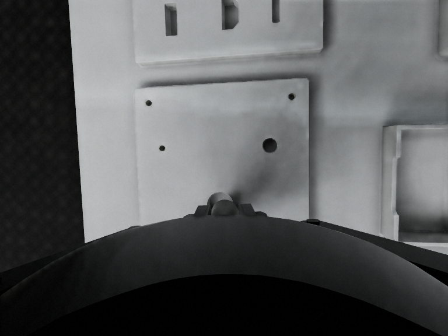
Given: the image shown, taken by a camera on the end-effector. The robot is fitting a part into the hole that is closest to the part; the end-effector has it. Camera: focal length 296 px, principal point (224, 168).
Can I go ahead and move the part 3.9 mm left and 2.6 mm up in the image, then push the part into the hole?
No. Swing the part's rear end 10° left and 4° up in the image, pivoting on its leading end. Then make that move, and slide it straight in.
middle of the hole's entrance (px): (220, 205)
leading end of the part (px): (224, 211)
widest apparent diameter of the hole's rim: 27 px
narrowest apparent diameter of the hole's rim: 26 px
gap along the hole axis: 6.0 mm
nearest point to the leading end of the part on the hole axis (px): (218, 207)
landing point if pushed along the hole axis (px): (226, 209)
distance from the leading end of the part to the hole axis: 4.7 mm
